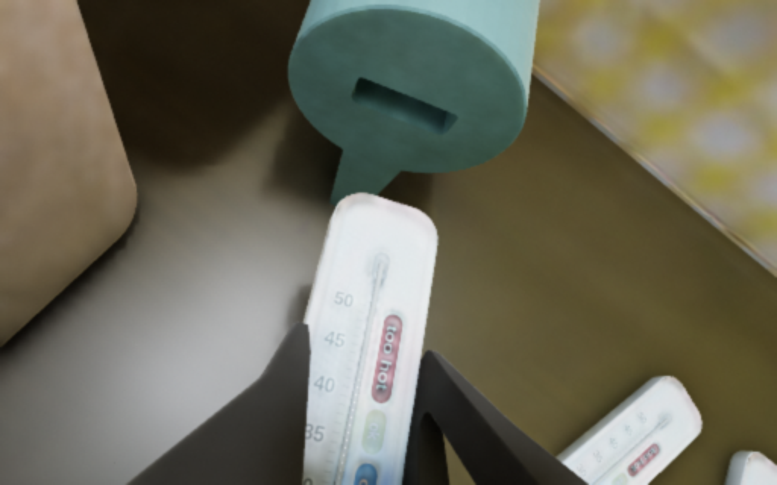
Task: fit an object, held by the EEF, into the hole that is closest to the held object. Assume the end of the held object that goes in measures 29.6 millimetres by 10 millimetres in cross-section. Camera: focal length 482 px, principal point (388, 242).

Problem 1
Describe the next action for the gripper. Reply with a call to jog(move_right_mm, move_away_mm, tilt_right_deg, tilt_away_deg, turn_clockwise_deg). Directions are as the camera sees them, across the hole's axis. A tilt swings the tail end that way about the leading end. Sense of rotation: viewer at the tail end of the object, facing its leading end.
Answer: jog(-2.3, -5.1, -1, 2, 1)
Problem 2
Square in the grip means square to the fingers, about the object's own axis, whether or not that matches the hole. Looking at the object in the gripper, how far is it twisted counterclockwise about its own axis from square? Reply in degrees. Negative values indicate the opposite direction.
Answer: 2
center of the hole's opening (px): (403, 108)
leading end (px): (388, 207)
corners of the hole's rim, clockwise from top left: (358, 75), (459, 116), (443, 136), (349, 100)
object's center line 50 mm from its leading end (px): (351, 386)
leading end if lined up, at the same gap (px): (382, 196)
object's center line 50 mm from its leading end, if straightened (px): (346, 386)
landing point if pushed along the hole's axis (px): (408, 120)
